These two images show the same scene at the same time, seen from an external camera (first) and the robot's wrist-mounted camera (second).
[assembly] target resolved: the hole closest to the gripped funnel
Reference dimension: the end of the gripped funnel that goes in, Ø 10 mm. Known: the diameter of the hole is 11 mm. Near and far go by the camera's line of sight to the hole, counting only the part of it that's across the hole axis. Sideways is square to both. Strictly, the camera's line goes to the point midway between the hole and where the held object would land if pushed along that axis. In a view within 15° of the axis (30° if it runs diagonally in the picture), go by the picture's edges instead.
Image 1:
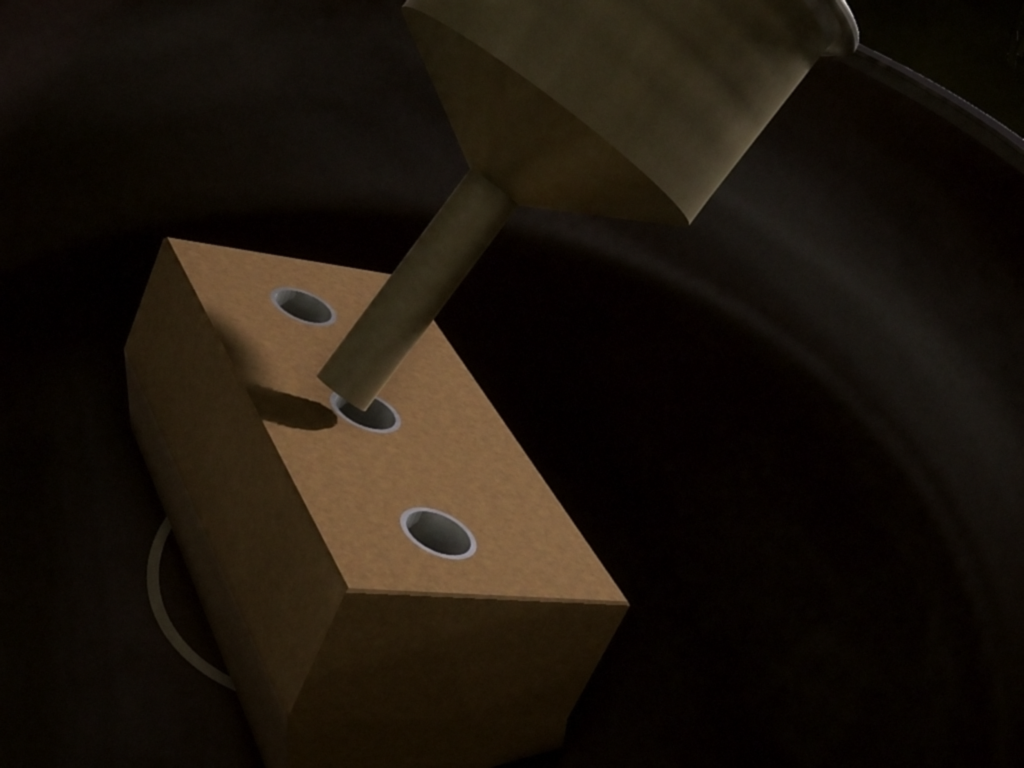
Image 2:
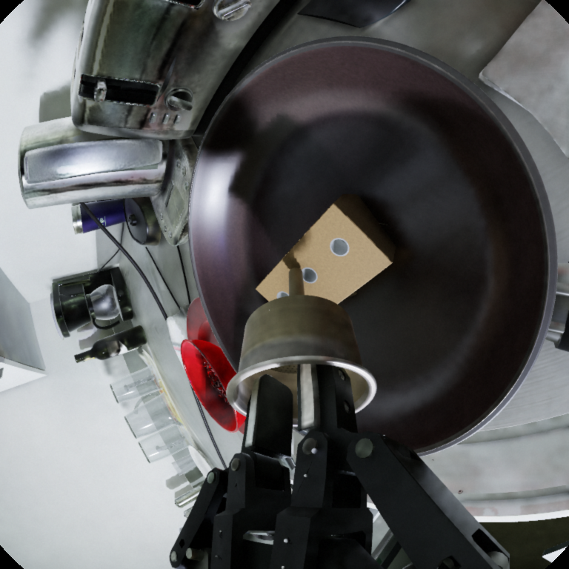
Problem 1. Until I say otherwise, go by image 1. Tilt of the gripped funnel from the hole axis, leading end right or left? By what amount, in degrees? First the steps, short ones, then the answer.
Leading end at (341, 393)
50 mm back along its center line: (521, 151)
If it were straight, that would be at (454, 128)
The difference has a component of 71.3 px right
At about 6.29 px/mm, that's 71.3 / 6.29 = 11.3 mm
Its tail end leans asin(11.3 / 50) = 13° that way, so its leading end points left
Answer: Left, 13°
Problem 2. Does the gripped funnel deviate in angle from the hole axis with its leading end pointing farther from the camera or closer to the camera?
Closer
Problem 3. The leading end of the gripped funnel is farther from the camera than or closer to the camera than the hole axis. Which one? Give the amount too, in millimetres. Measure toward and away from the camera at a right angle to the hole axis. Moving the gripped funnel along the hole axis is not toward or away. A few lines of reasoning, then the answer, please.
Image 1: leading end at (341, 393), hole at (365, 410)
Image 2: leading end at (295, 273), hole at (308, 275)
Let g be the gap along the axis, d the offset away from image 1's camera, and s the offset to the right in image 1
s ≈ -4.9 mm
In image 1 it looks 1.0 mm out along the axis: 0.88 g + 0.47 d = 1.0
In image 2 it looks 4.5 mm out along the axis: 0.6 g - 0.6 d + 0.53 s = 4.5
Solving: g = 4.9 mm, d = -7.0 mm
Answer: Closer, 7.0 mm
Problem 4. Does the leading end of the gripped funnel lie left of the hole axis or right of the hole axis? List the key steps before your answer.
Leading end at (341, 393), hole at (365, 410)
Gap along the axis ≈ 4.8 mm
Pushed straight in, it lands at (330, 416)
Its miss has a component of 29.3 px left
Scale that way ≈ 5.93 px/mm
Offset = 29.3 / 5.93 = 4.9 mm
Answer: Left
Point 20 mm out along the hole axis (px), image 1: (408, 313)
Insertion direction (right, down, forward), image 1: [-0.39, 0.82, 0.42]
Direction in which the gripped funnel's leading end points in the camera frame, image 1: [-0.60, 0.80, 0.03]
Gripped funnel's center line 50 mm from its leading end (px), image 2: (298, 326)
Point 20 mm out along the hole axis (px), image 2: (298, 290)
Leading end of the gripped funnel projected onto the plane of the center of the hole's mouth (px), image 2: (298, 270)
